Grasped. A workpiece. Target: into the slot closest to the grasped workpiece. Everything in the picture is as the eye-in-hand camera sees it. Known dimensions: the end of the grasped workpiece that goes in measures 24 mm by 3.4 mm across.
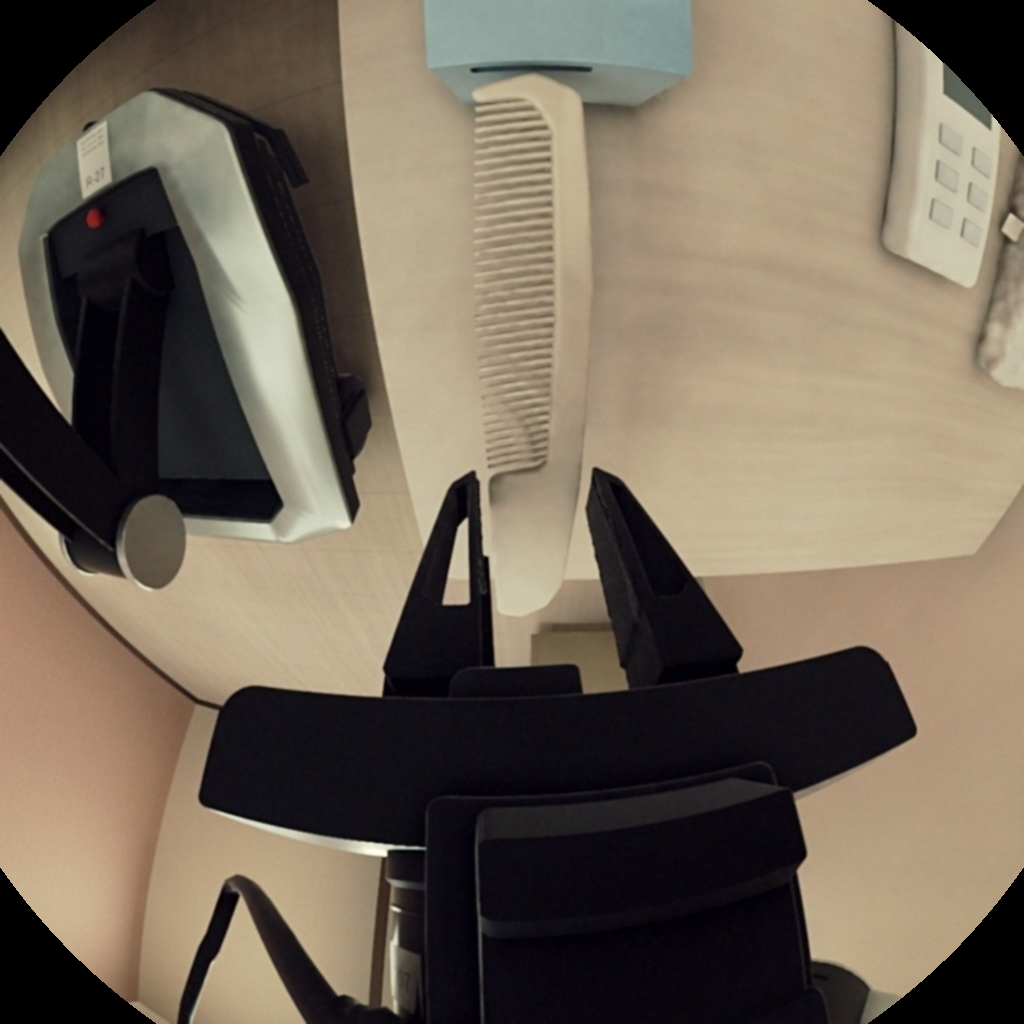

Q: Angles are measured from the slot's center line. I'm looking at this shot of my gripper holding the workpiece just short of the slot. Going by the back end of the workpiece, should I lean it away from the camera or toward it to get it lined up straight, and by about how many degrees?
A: Away from the camera, 5°
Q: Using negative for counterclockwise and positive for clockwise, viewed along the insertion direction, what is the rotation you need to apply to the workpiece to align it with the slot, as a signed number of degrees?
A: -6°
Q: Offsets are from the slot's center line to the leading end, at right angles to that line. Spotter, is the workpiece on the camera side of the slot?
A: Yes
